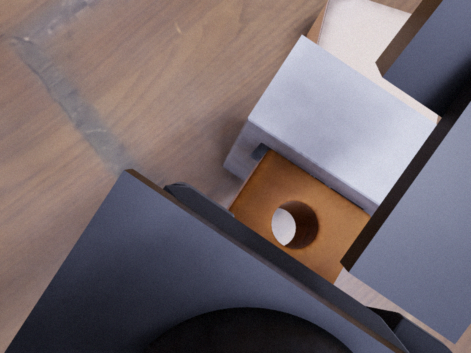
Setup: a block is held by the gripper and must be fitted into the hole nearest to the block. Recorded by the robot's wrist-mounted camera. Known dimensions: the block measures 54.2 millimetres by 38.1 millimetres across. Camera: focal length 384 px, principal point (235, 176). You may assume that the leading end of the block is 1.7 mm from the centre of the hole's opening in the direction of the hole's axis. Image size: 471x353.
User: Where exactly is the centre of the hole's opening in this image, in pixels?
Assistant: (301, 180)
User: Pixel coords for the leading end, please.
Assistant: (308, 187)
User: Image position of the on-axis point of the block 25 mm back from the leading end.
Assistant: (281, 230)
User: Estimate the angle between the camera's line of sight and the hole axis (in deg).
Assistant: 77.0 degrees
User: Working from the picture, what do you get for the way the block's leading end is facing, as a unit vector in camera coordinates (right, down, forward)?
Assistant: [0.55, -0.81, 0.19]
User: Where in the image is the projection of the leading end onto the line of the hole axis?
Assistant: (299, 183)
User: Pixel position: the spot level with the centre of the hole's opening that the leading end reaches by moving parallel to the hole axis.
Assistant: (310, 184)
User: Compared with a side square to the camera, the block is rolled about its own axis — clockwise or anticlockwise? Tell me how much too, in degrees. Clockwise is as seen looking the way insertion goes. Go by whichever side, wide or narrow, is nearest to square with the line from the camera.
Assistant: Clockwise, 10.2 degrees
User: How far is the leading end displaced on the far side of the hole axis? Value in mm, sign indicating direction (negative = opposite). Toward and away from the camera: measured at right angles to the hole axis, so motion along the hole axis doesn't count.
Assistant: -2.4
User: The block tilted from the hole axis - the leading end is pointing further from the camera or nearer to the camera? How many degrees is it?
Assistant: Further, 3.0 degrees
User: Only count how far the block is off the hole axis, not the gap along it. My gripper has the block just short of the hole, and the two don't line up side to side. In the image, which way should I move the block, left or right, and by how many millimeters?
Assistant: Left, 5.0 mm
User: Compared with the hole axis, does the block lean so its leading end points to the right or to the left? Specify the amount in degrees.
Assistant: Right, 0.8 degrees
